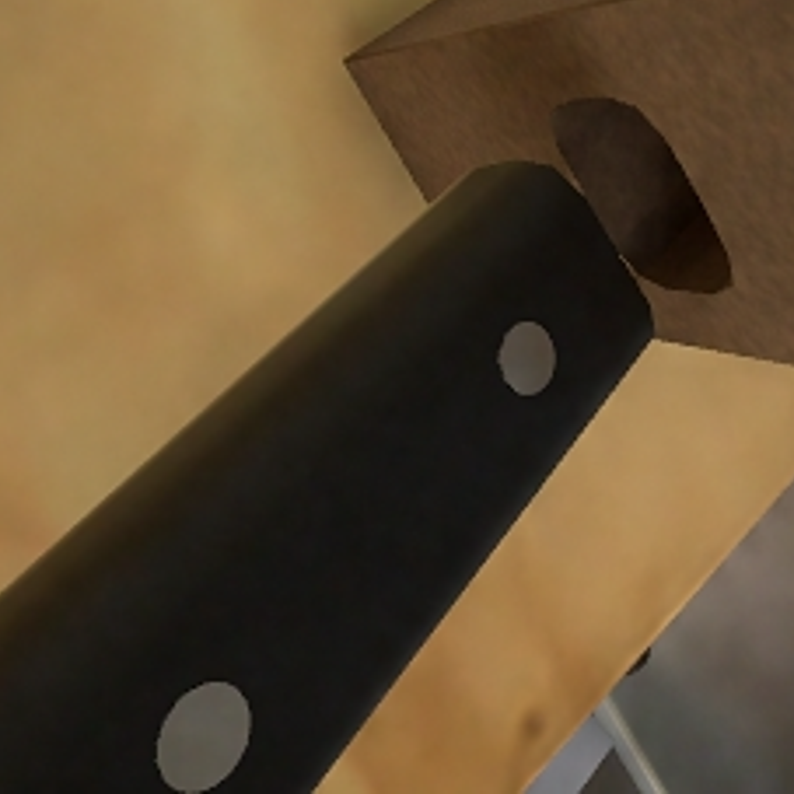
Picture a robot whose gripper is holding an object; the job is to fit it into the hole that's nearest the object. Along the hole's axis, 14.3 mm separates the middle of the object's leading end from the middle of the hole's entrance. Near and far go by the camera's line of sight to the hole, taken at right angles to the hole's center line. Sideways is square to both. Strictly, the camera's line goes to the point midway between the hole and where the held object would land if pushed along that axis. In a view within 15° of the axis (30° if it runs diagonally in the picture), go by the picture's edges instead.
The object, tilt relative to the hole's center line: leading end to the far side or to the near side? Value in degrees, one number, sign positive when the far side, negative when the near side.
12
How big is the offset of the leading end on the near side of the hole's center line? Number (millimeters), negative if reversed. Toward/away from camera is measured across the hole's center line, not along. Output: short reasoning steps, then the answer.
Leading end at [554, 255], hole at [638, 197]
Gap along the axis ≈ 14.3 mm
Pushed straight in, it lands at [635, 183]
Its miss has a component of 7.1 px to the near side
Scale that way ≈ 4.19 px/mm
Offset = 7.1 / 4.19 = 1.7 mm
Final answer: 1.7
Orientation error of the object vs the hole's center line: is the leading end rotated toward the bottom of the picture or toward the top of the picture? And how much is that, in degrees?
up, 5°
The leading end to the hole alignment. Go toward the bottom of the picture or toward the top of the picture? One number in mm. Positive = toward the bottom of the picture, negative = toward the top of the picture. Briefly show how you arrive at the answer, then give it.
Leading end at [554, 255], hole at [638, 197]
Gap along the axis ≈ 14.3 mm
Pushed straight in, it lands at [635, 183]
Its miss has a component of 12.0 px toward the top of the picture
Scale that way ≈ 8.45 px/mm
Offset = 12.0 / 8.45 = 1.4 mm
Final answer: 1.4
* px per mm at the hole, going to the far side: 4.1
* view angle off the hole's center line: 60°
